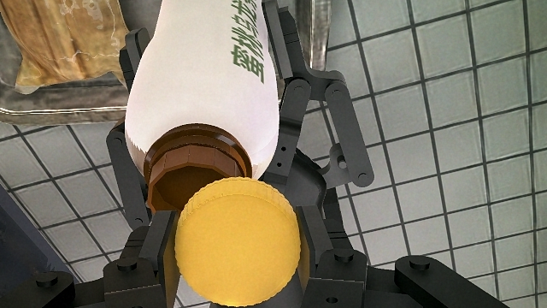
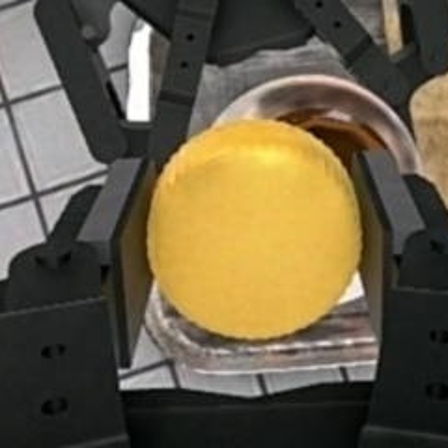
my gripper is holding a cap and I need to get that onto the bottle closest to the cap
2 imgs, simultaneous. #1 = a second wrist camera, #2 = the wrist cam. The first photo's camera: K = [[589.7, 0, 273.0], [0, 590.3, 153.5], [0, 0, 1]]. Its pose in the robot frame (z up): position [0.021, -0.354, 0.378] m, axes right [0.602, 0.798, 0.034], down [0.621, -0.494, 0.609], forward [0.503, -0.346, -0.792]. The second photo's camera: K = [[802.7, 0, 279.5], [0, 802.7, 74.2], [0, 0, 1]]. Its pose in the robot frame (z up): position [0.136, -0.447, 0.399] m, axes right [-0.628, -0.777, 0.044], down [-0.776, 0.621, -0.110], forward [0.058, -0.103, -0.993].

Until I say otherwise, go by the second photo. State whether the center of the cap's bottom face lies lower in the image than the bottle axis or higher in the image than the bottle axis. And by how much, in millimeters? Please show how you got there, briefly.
Leading end at [254, 215], bottle at [324, 195]
Gap along the axis ≈ 19.7 mm
Pushed straight on, it lands at [253, 209]
Its miss has a component of 13.4 px down in the image
Scale that way ≈ 4.63 px/mm
Offset = 13.4 / 4.63 = 2.9 mm
So: lower, 2.9 mm
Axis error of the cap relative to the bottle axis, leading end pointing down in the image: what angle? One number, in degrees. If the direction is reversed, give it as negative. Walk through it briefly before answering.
Leading end at [254, 215]
10 mm back along its center line: [254, 239]
If it were straight, that would be at [255, 218]
The difference has a component of 21.1 px down in the image
At about 5.6 px/mm, that's 21.1 / 5.6 = 3.8 mm
Its rear end leans asin(3.8 / 10) = 22° that way, so its leading end points up in the image
So: -22
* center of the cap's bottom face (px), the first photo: [238, 234]
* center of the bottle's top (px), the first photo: [195, 200]
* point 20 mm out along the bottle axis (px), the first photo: [190, 241]
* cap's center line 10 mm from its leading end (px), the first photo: [238, 247]
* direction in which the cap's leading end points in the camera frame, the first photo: [-0.05, -0.27, 0.96]
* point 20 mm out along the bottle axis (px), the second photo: [334, 199]
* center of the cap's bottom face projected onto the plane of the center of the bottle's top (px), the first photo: [239, 194]
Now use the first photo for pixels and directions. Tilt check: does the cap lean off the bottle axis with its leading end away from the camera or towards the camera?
away
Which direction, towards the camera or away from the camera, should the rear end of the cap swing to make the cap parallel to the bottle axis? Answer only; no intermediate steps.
away
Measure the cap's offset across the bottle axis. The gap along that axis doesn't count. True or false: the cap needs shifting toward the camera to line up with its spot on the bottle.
False
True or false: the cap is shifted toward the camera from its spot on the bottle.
True
